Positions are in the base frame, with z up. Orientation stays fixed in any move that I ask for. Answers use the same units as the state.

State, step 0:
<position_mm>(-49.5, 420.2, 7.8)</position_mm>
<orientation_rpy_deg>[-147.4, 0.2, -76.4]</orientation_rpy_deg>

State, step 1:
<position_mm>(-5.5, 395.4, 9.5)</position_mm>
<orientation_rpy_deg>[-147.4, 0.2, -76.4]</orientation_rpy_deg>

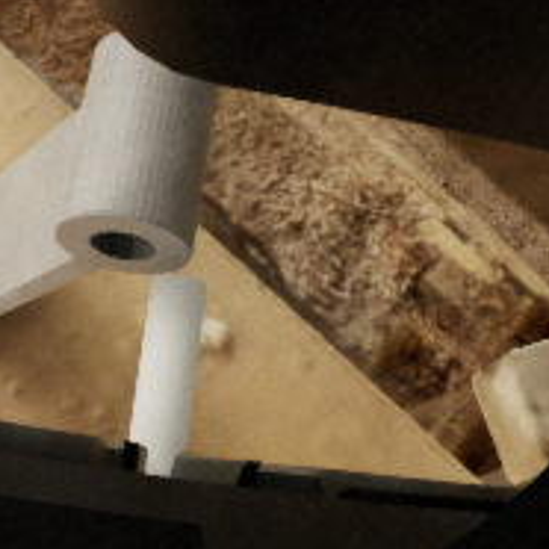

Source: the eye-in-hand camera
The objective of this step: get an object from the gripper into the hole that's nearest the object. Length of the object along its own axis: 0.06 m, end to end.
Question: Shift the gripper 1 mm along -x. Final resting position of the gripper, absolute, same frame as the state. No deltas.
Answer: (-6.5, 395.4, 9.5)
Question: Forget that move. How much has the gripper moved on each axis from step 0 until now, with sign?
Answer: (44.0, -24.8, 1.7)
